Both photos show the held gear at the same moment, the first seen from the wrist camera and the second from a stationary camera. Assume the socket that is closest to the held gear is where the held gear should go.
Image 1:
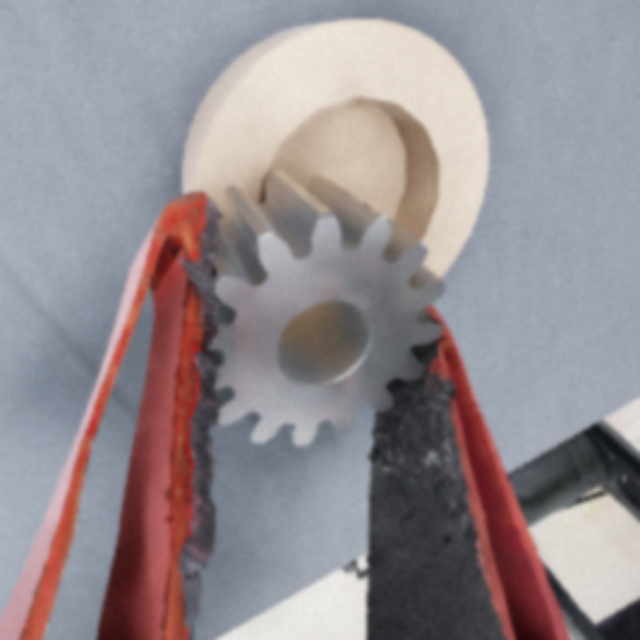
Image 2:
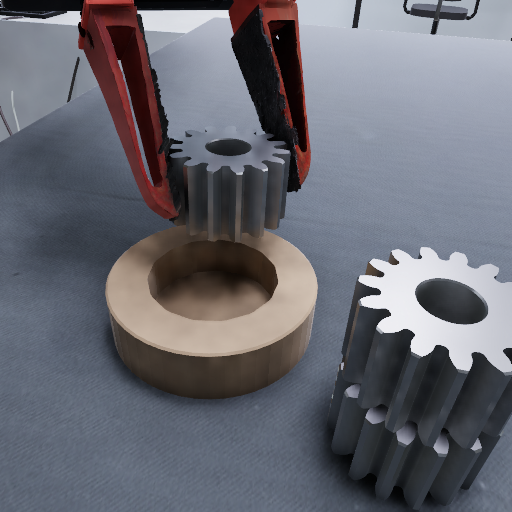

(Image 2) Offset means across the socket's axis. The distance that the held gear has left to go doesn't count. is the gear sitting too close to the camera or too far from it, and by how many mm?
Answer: too far from the camera, 22.6 mm
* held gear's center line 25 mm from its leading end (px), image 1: [325, 344]

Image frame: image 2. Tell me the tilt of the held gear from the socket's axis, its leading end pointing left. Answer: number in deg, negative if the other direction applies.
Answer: 0.5
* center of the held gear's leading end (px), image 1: [280, 275]
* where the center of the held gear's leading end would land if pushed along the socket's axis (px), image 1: [264, 252]
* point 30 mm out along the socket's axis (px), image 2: [212, 199]
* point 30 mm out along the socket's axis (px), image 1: [429, 254]
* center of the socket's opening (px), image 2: [213, 275]
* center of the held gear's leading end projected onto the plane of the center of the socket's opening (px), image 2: [227, 239]
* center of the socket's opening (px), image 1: [353, 204]
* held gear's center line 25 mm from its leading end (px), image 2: [228, 147]
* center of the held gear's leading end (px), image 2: [227, 211]

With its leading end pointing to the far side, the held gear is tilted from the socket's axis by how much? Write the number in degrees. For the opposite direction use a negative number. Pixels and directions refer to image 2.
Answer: -1.0

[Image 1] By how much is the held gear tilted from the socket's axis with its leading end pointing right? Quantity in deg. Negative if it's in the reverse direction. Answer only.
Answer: 1.1

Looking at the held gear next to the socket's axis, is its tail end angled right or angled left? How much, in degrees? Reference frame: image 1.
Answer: left, 1.1°
